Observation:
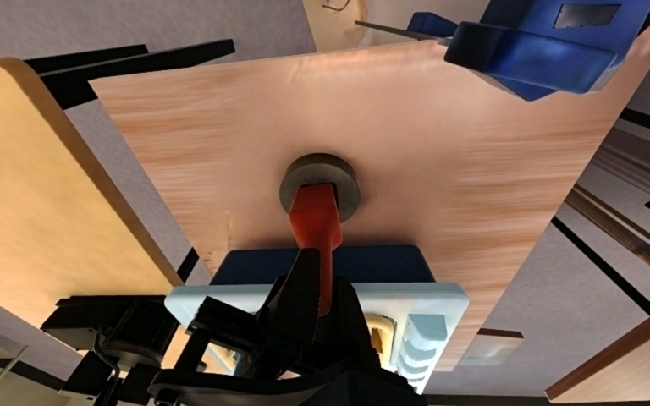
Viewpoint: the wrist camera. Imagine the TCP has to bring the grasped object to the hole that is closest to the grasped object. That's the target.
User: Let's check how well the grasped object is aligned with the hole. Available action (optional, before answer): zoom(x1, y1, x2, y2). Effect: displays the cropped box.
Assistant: zoom(230, 150, 390, 310)
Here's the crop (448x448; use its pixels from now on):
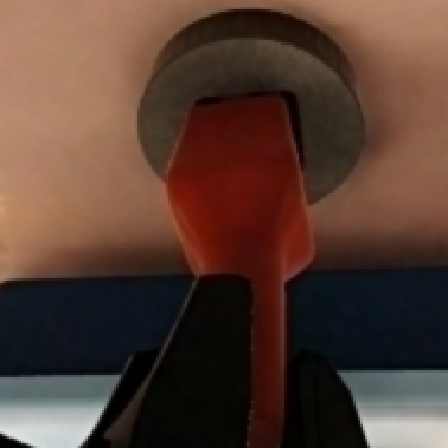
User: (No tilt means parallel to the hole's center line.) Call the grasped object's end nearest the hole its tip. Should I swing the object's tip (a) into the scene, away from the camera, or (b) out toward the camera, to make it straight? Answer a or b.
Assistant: b
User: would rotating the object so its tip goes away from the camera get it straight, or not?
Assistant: no
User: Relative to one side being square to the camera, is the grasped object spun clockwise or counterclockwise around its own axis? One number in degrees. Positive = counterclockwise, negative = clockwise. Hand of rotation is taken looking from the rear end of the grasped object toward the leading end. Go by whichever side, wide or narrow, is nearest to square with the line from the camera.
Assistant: 10
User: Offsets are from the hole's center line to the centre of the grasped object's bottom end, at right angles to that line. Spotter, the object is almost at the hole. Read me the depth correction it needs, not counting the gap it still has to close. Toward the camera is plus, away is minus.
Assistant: -3 mm
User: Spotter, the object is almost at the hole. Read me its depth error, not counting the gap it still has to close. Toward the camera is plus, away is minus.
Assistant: +3 mm
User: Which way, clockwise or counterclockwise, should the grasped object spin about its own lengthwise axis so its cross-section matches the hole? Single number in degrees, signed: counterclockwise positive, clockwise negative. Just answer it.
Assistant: -2
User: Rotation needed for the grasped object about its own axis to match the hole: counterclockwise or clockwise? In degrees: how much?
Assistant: clockwise, 2°
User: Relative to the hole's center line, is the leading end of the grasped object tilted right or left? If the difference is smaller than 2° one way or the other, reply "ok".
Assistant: left
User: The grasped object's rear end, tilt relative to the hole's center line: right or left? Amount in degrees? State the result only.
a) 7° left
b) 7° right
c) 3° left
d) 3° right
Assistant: d
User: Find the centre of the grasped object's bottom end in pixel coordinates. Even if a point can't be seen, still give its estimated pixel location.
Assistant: x=241, y=146
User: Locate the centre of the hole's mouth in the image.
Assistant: x=250, y=137
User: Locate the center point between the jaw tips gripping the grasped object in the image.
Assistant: x=237, y=360
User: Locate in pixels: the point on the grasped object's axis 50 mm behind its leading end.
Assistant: x=241, y=243
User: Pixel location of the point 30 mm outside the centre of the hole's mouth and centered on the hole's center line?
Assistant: x=244, y=199
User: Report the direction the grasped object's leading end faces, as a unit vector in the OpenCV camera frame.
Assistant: [-0.03, -0.48, 0.87]
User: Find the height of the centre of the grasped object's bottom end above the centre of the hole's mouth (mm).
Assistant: 9 mm
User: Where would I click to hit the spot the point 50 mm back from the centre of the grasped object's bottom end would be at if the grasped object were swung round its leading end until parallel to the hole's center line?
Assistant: x=228, y=266
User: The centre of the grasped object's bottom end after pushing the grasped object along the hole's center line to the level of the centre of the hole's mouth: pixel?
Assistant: x=243, y=129
